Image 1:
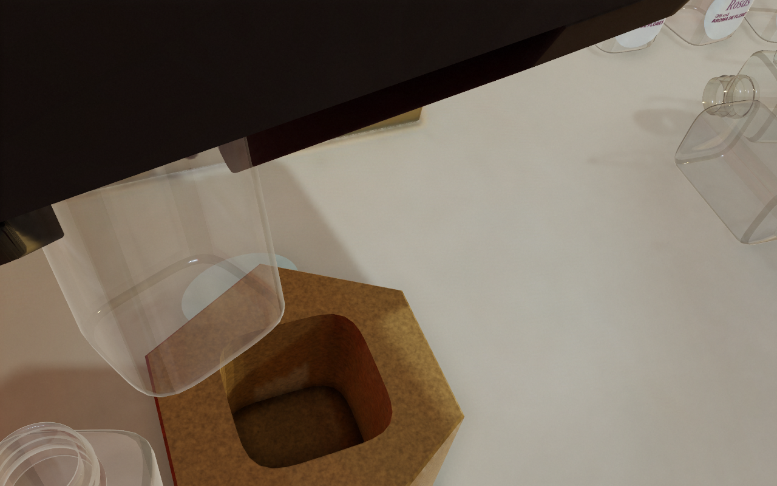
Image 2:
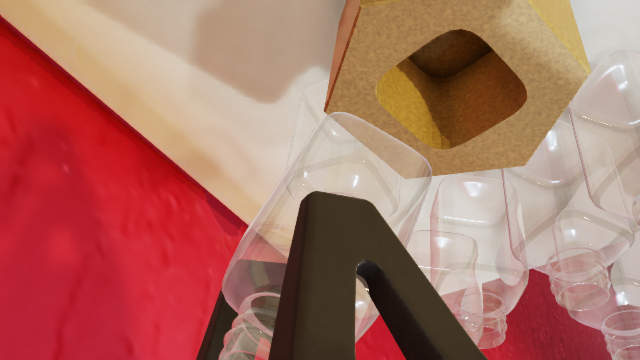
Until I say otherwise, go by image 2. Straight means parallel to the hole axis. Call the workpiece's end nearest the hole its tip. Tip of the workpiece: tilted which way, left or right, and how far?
14° to the right

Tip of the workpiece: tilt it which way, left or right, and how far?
14° to the left

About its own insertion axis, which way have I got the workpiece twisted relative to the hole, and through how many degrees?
Counterclockwise, through 23 degrees.

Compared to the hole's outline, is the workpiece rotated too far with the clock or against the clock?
against

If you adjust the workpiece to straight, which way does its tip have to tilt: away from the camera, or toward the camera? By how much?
Toward the camera, 7 degrees

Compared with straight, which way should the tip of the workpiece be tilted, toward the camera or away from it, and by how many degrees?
Toward the camera, 7°

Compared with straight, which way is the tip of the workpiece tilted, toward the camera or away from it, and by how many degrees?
Away from the camera, 7°

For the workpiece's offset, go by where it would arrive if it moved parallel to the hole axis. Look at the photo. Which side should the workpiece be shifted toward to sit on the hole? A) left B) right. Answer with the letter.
B

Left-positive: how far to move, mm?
-20 mm

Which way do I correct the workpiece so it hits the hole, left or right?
right

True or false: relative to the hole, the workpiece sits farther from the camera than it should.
True

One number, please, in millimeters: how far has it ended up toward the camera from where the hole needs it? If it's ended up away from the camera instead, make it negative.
-8 mm

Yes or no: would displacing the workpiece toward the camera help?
Yes
